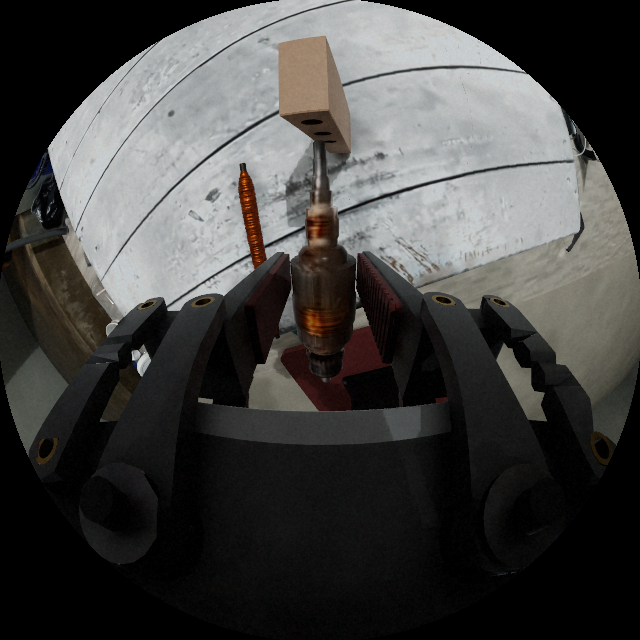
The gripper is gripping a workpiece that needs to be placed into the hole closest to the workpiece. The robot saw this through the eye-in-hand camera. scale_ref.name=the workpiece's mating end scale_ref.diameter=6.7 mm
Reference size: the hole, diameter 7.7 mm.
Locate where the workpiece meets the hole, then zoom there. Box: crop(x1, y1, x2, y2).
crop(270, 110, 370, 210)
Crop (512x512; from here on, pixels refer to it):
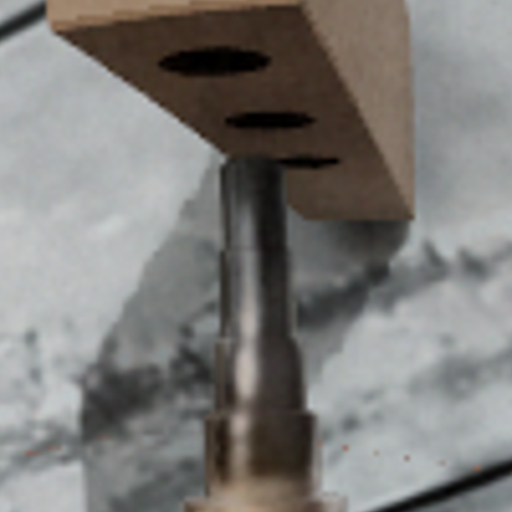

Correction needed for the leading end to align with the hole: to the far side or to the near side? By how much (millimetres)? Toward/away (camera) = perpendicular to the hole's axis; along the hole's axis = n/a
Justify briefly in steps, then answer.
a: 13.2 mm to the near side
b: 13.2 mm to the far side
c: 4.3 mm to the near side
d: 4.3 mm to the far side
Leading end at [252, 160], hole at [269, 121]
Gap along the axis ≈ 2.9 mm
Pushed straight in, it lands at [251, 131]
Its miss has a component of 10.0 px to the far side
Scale that way ≈ 2.34 px/mm
Offset = 10.0 / 2.34 = 4.3 mm
=> c

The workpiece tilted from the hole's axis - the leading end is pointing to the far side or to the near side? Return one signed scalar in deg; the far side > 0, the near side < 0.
+1

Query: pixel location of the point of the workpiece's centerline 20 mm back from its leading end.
[259, 366]

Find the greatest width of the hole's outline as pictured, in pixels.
91 px

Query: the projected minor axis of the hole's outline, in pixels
18 px

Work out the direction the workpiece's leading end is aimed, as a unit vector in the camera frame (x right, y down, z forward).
[-0.03, -0.83, -0.56]

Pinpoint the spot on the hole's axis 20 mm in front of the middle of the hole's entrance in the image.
[275, 334]

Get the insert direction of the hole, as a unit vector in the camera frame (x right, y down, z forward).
[-0.03, -0.82, -0.57]

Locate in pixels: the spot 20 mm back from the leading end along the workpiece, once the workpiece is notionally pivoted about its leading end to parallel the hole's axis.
[257, 366]

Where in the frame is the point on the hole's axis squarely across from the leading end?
[270, 150]
